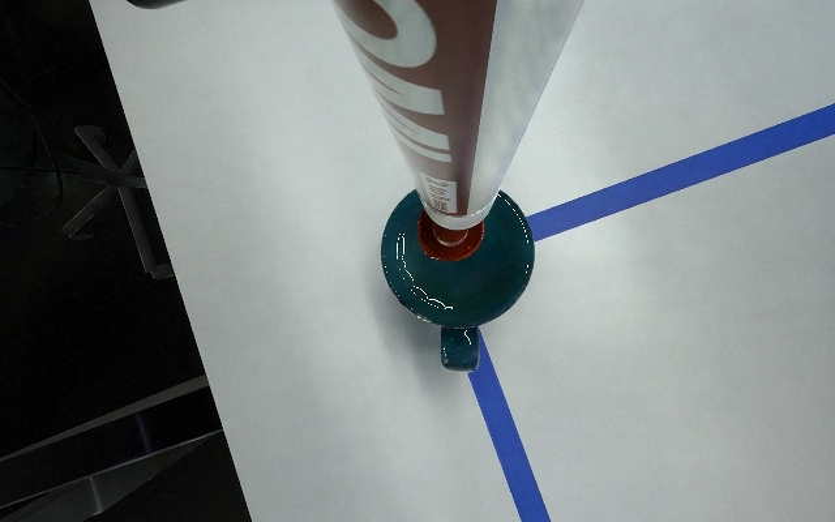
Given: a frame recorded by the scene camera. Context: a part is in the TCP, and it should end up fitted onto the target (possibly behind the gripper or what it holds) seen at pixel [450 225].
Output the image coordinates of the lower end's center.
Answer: (457, 195)

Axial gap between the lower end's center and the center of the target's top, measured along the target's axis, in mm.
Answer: Unclear when looking along the axis: roughly 0 to 6 mm. A side view would settle it.

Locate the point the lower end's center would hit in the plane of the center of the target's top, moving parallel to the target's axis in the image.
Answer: (457, 196)

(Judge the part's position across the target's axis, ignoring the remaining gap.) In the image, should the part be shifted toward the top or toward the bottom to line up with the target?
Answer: Toward the bottom

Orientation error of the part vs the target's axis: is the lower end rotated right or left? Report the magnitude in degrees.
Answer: 0.9° right

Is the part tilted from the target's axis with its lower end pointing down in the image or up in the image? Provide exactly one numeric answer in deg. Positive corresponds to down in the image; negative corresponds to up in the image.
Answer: 0.9

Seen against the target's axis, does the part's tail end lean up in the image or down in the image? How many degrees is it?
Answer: 0.9° up

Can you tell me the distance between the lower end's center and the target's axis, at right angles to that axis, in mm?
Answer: 7.5
